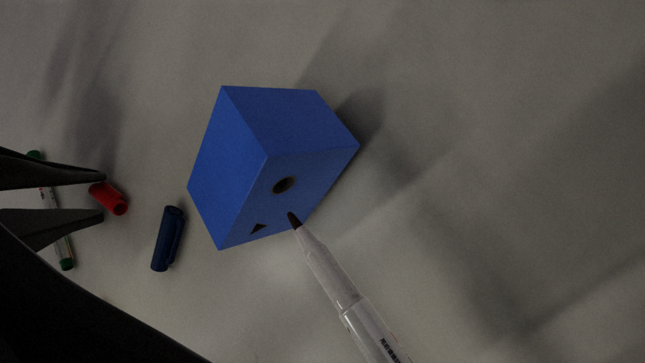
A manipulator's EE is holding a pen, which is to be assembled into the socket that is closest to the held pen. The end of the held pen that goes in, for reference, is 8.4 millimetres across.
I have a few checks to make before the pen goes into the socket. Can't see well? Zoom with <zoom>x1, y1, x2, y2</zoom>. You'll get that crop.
<zoom>230, 140, 390, 300</zoom>
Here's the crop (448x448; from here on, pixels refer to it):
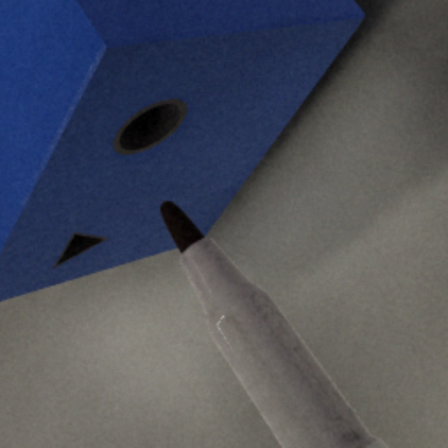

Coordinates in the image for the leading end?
(164, 202)

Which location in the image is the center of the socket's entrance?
(150, 127)

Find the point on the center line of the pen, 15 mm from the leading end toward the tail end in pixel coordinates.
(233, 305)

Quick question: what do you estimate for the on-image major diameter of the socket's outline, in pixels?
70

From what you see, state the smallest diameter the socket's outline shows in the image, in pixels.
31

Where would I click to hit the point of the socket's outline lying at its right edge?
(180, 108)

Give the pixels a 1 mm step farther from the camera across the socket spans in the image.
3.5

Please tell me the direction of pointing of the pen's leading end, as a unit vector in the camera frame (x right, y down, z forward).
[-0.57, -0.75, 0.34]

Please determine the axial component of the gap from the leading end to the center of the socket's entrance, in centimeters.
1.2

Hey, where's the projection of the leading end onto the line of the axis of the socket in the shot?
(197, 198)

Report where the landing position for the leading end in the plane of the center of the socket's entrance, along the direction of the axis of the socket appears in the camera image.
(117, 128)

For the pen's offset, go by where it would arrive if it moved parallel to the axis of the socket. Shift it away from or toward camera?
Away

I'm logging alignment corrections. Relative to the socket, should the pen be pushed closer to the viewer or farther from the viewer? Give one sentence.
It should be pushed farther from the viewer.

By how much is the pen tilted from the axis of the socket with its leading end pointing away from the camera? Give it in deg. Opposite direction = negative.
-4
